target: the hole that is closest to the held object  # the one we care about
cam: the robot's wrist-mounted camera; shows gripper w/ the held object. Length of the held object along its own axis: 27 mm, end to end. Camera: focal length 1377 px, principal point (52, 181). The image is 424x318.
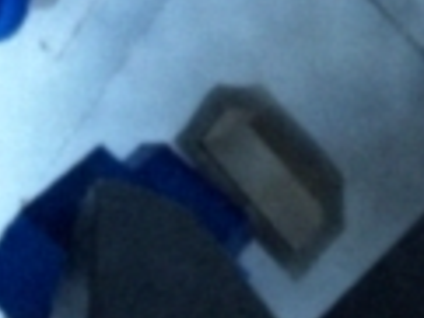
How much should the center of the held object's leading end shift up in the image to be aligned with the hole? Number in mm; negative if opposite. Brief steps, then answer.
Leading end at (189, 200), hole at (265, 171)
Gap along the axis ≈ 15.3 mm
Pushed straight in, it lands at (263, 170)
Its miss has a component of 1.6 px up in the image
Scale that way ≈ 8.32 px/mm
Offset = 1.6 / 8.32 = 0.2 mm
=> -0.2
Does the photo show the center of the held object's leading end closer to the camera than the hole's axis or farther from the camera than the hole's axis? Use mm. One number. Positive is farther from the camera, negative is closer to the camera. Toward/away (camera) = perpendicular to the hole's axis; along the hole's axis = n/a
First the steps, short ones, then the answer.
Leading end at (189, 200), hole at (265, 171)
Gap along the axis ≈ 15.3 mm
Pushed straight in, it lands at (263, 170)
Its miss has a component of 1.6 px farther from the camera
Scale that way ≈ 6.83 px/mm
Offset = 1.6 / 6.83 = 0.2 mm
=> +0.2
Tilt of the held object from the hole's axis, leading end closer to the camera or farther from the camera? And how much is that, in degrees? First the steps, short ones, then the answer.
Leading end at (189, 200)
10 mm back along its center line: (149, 240)
If it were straight, that would be at (134, 223)
The difference has a component of 4.9 px closer to the camera
At about 7.03 px/mm, that's 4.9 / 7.03 = 0.7 mm
Its tail end leans asin(0.7 / 10) = 4° that way, so its leading end points farther from the camera
=> Farther, 4 deg
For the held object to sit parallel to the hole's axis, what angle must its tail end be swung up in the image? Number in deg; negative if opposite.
+14
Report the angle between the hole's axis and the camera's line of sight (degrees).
36 deg
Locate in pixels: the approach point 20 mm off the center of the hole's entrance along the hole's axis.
(166, 212)
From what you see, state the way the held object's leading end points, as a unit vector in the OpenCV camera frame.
[0.50, -0.42, 0.76]
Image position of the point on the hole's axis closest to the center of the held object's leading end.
(191, 201)
